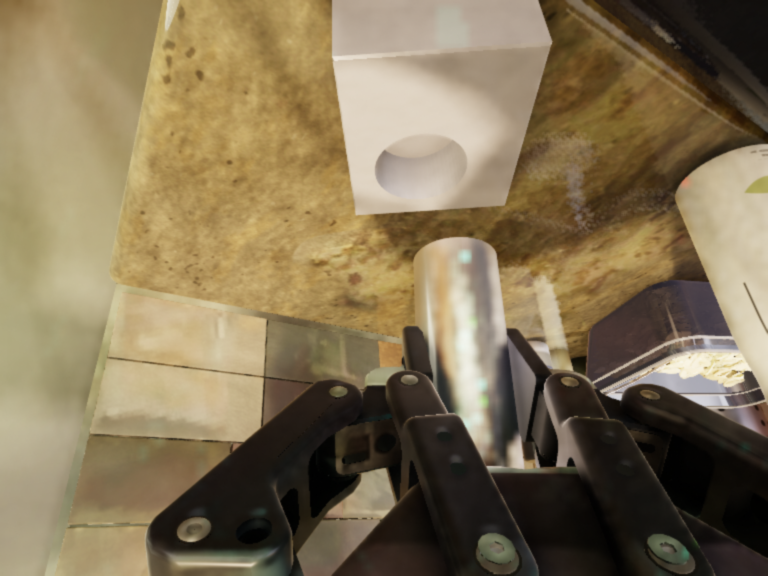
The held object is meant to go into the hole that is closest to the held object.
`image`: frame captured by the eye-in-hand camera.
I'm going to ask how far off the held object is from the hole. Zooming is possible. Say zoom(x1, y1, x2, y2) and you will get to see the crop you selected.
zoom(170, 70, 630, 530)
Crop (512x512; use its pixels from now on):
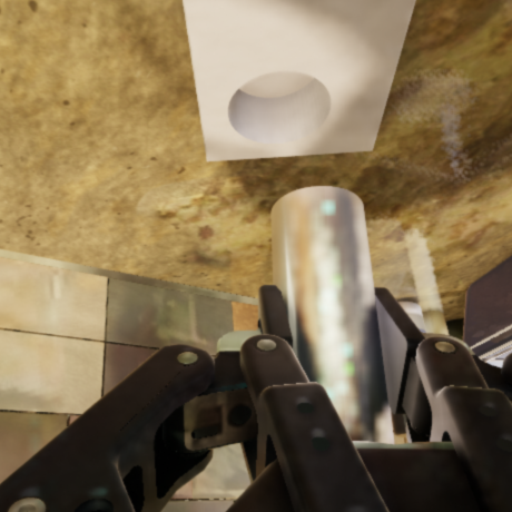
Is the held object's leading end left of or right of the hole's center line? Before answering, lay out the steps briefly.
Leading end at (316, 210), hole at (279, 110)
Gap along the axis ≈ 32.4 mm
Pushed straight in, it lands at (306, 136)
Its miss has a component of 23.4 px right
Scale that way ≈ 2.82 px/mm
Offset = 23.4 / 2.82 = 8.3 mm
So: right
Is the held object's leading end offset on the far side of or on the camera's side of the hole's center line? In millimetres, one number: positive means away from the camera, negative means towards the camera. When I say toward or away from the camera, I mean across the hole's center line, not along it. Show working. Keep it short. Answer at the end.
Leading end at (316, 210), hole at (279, 110)
Gap along the axis ≈ 32.4 mm
Pushed straight in, it lands at (306, 136)
Its miss has a component of 29.4 px away from the camera
Scale that way ≈ 1.84 px/mm
Offset = 29.4 / 1.84 = 16.0 mm
So: +16.0
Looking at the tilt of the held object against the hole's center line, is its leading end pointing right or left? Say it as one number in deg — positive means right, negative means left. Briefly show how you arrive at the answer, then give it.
Leading end at (316, 210)
50 mm back along its center line: (327, 354)
If it were straight, that would be at (336, 353)
The difference has a component of 9.0 px left
At about 3.4 px/mm, that's 9.0 / 3.4 = 2.6 mm
Its rear end leans asin(2.6 / 50) = 3° that way, so its leading end points right
So: +3
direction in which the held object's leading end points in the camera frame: [0.00, -0.88, 0.47]
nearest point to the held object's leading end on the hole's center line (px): (288, 188)
